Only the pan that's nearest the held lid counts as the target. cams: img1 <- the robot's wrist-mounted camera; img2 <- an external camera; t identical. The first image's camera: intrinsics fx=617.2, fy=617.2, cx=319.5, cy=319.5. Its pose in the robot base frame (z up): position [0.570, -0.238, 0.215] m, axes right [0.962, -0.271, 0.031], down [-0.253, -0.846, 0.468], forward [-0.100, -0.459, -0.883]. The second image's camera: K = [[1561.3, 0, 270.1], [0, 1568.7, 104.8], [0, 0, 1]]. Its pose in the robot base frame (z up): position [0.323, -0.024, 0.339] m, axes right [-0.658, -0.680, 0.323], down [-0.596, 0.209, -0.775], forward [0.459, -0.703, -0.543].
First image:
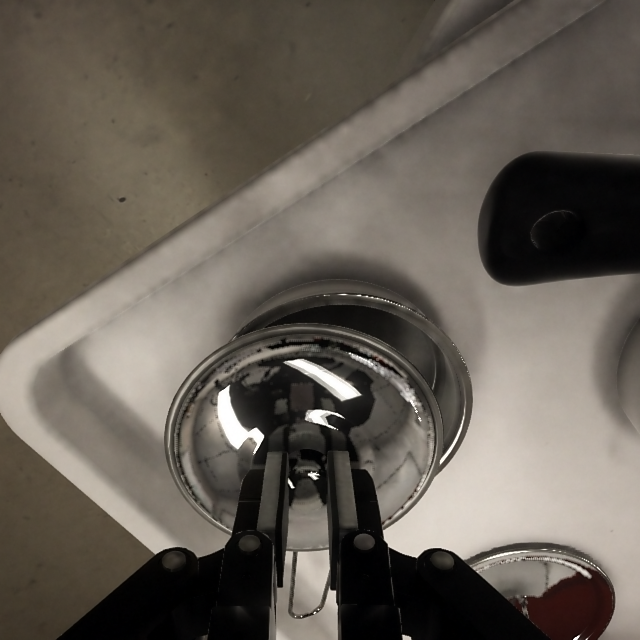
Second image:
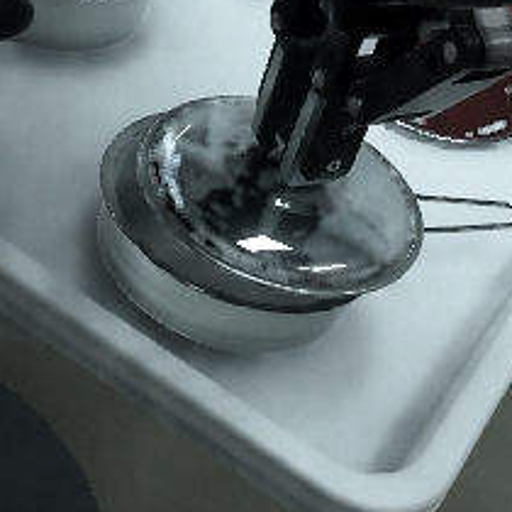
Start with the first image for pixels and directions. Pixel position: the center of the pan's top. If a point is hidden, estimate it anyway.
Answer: [338, 415]
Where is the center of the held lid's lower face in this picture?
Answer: [305, 445]
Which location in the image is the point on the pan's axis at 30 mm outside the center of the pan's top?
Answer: [343, 471]
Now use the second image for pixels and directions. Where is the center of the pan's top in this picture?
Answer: [246, 204]
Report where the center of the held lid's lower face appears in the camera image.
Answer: [281, 193]
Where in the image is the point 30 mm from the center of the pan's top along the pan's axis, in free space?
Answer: [275, 133]
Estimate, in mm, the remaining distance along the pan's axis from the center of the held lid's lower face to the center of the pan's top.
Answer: 15.6 mm
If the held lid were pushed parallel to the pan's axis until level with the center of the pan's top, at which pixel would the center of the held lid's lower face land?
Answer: [265, 229]
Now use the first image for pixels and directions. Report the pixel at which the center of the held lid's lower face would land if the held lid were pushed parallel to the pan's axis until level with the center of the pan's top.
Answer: [304, 418]
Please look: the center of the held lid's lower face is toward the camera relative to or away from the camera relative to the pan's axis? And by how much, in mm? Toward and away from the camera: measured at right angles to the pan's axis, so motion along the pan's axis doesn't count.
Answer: Away, 0.6 mm
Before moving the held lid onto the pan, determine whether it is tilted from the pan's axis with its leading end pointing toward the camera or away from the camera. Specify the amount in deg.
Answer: Away, 2°
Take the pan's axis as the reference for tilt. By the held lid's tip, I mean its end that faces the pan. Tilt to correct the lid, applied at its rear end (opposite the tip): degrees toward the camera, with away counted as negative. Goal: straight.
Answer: -2°
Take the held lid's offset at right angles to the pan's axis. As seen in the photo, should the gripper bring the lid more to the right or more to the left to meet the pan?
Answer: It should bring it more to the right.
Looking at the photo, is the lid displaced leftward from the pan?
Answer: Yes
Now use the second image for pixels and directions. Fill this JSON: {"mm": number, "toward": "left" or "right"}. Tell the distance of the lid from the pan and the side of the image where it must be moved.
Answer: {"mm": 9.1, "toward": "left"}
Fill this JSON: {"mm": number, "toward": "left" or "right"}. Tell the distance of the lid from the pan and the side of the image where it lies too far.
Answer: {"mm": 9.1, "toward": "right"}
